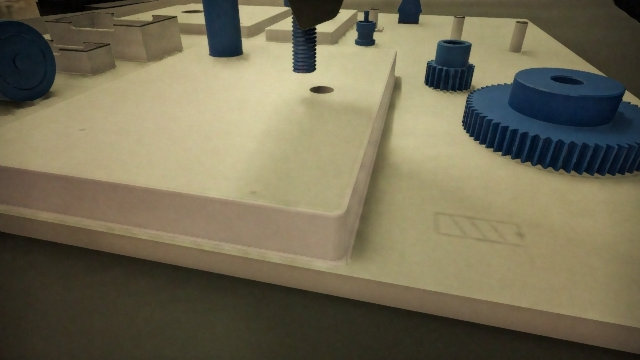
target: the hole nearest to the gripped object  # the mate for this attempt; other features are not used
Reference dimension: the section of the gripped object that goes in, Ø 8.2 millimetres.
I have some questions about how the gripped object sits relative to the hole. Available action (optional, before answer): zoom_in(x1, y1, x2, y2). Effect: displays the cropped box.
zoom_in(240, 30, 350, 140)
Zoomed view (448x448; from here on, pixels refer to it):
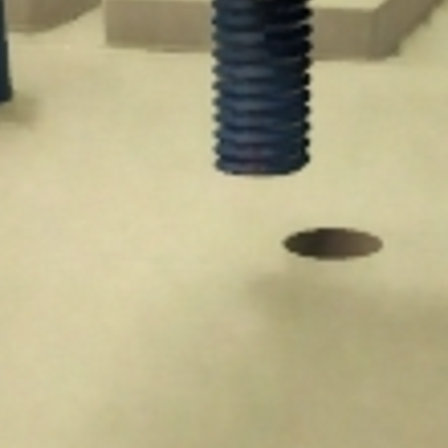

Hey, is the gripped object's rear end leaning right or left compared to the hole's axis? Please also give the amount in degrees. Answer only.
1° right

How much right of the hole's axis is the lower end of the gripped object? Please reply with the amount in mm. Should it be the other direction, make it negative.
-6.2

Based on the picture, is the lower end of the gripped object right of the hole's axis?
no

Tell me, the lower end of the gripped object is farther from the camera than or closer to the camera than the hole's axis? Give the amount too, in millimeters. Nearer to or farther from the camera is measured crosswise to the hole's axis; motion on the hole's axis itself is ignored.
6.5 mm closer

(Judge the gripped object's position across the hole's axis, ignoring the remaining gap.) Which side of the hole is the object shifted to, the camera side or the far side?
The camera side, 6.5 mm.

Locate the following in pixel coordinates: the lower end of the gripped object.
(262, 165)

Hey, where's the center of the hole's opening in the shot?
(333, 242)

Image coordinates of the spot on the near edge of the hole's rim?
(334, 258)

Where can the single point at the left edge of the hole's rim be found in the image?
(283, 242)

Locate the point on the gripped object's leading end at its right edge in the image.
(311, 166)

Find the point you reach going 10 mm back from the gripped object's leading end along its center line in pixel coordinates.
(261, 41)

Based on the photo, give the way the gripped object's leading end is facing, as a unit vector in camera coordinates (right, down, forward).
[-0.02, 0.86, 0.50]

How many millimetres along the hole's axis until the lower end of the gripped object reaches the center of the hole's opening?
8.7 mm

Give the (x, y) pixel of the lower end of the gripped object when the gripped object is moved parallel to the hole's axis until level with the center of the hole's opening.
(263, 265)
